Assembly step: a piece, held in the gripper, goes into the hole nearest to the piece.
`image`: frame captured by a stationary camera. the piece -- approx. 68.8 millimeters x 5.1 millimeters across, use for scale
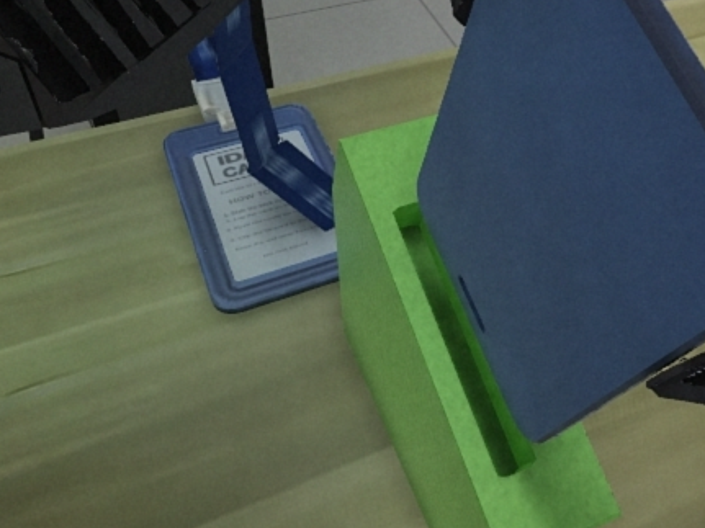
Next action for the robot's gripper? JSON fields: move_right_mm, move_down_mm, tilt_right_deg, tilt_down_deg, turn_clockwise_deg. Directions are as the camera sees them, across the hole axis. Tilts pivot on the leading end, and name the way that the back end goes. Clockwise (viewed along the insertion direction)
{"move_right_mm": -0.2, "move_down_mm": 0.2, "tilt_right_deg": 0, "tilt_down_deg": 1, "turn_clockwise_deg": 1}

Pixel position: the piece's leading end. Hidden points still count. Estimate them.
[474, 310]

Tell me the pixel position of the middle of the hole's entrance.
[460, 329]

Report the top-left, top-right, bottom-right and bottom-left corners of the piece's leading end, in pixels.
[417, 206], [435, 201], [537, 426], [518, 434]

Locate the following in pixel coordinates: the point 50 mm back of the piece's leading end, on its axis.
[529, 225]

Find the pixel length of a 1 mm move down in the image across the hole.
3.8

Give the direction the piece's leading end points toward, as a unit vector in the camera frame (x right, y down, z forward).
[-0.21, 0.47, 0.86]

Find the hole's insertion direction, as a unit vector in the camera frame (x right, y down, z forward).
[-0.22, 0.45, 0.87]

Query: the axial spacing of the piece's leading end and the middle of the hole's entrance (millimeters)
15.5 mm

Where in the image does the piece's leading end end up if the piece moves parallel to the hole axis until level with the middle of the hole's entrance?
[461, 328]
